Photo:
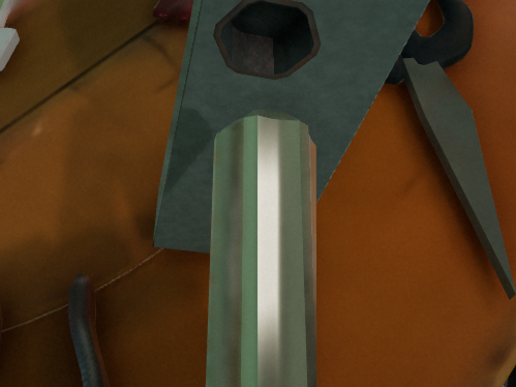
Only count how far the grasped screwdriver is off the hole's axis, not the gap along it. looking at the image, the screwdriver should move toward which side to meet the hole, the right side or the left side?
the right side
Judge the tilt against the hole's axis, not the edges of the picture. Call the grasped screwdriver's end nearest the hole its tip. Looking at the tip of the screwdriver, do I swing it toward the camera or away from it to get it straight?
Away
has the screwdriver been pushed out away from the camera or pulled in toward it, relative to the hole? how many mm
pulled in toward the camera, 5 mm
